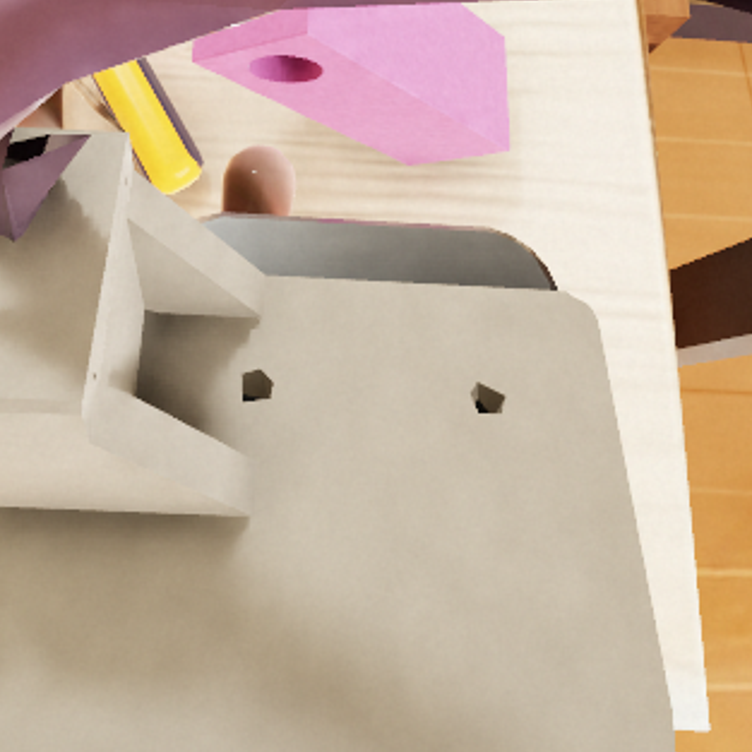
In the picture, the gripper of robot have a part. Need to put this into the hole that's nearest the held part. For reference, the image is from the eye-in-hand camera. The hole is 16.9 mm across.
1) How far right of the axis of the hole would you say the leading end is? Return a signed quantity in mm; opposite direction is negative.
-4.2

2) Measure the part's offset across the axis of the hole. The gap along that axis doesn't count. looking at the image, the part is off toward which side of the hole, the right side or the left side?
the left side

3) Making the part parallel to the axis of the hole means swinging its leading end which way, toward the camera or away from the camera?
Toward

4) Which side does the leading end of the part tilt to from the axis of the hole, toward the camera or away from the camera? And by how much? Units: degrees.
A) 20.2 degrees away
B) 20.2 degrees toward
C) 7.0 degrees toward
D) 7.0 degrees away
D

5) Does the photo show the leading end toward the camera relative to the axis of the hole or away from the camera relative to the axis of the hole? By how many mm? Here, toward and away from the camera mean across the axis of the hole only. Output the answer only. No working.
0.0 mm

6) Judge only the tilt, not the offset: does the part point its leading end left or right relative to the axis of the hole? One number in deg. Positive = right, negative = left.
-1.0
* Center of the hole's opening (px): (285, 69)
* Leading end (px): (261, 147)
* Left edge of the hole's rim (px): (247, 67)
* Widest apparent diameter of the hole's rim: 75 px
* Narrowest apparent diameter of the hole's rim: 27 px
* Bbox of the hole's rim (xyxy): [248, 55, 323, 82]
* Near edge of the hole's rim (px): (286, 55)
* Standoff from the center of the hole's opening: 18.3 mm
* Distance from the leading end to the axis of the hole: 4.2 mm
